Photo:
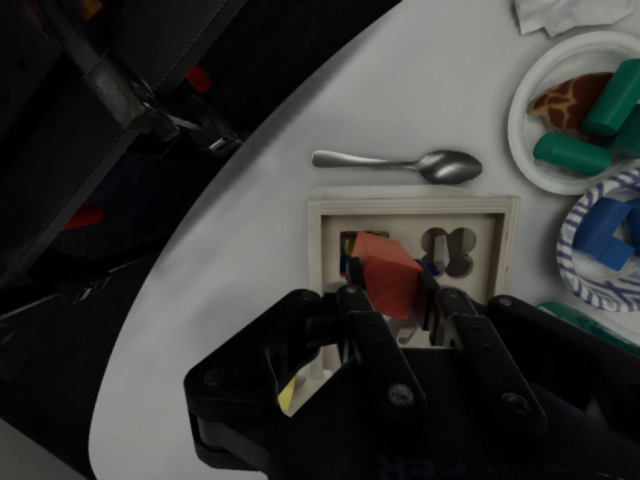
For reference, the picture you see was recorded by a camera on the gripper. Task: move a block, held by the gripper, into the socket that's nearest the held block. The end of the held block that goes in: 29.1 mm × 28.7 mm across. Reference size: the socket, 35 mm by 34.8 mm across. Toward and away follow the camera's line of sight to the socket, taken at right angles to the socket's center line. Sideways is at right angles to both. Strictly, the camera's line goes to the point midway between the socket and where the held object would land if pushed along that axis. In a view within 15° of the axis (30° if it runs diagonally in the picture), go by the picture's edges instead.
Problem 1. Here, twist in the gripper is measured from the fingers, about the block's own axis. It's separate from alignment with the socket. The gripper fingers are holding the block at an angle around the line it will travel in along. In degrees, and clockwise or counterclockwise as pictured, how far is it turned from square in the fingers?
13 degrees, clockwise

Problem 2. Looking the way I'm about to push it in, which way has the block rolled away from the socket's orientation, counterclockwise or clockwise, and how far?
Clockwise, 14°.

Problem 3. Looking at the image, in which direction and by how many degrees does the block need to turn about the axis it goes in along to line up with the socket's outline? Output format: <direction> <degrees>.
counterclockwise 14

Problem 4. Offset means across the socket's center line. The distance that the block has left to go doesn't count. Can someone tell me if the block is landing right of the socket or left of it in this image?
It's landing right of it.

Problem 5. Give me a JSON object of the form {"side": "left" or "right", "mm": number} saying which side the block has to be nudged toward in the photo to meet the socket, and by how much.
{"side": "left", "mm": 5.8}
